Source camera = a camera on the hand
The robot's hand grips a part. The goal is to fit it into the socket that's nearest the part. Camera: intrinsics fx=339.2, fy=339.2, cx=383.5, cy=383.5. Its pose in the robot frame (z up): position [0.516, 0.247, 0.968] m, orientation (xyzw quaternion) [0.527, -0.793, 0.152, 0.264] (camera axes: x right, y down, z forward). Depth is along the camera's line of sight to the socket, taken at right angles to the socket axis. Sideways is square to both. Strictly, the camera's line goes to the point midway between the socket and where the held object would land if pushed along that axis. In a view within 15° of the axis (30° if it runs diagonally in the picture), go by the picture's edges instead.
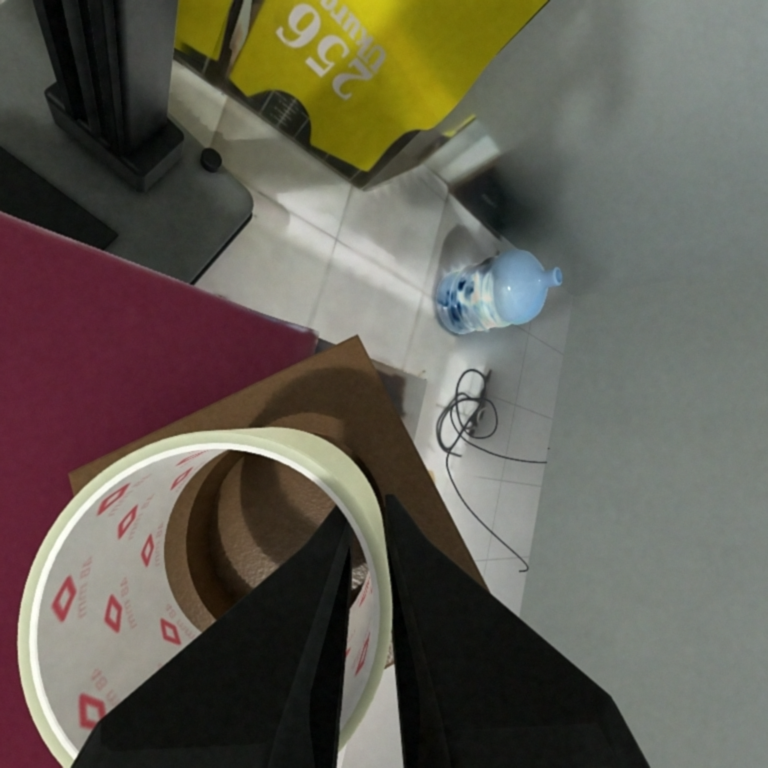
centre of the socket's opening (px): [285, 529]
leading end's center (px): [269, 542]
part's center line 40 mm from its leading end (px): [223, 598]
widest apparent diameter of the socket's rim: 221 px
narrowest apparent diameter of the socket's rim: 198 px
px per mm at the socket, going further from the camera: 2.3
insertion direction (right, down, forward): [0.04, 0.24, 0.97]
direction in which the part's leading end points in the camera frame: [-0.04, 0.11, 0.99]
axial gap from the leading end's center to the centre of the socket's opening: 24.6 mm
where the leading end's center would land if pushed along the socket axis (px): [290, 530]
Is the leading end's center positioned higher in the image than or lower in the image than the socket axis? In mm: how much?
lower, 1.2 mm
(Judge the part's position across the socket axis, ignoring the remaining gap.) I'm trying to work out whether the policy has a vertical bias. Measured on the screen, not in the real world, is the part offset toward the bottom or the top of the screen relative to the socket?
Bottom
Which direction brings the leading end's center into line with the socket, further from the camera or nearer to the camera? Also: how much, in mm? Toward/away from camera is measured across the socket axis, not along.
further, 1.6 mm
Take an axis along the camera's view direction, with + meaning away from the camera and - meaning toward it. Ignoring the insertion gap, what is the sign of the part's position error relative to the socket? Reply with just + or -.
-
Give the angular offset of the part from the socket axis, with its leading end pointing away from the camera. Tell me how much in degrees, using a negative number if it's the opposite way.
0.5
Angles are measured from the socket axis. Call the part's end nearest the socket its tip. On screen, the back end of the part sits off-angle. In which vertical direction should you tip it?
Up
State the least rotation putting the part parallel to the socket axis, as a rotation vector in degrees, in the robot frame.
[-2, 8, -3]
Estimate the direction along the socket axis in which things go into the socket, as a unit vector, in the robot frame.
[-0.48, -0.44, -0.76]
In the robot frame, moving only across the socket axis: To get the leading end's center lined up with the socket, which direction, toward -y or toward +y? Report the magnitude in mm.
+y, 1.4 mm
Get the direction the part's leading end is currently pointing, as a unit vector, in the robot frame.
[-0.35, -0.44, -0.83]
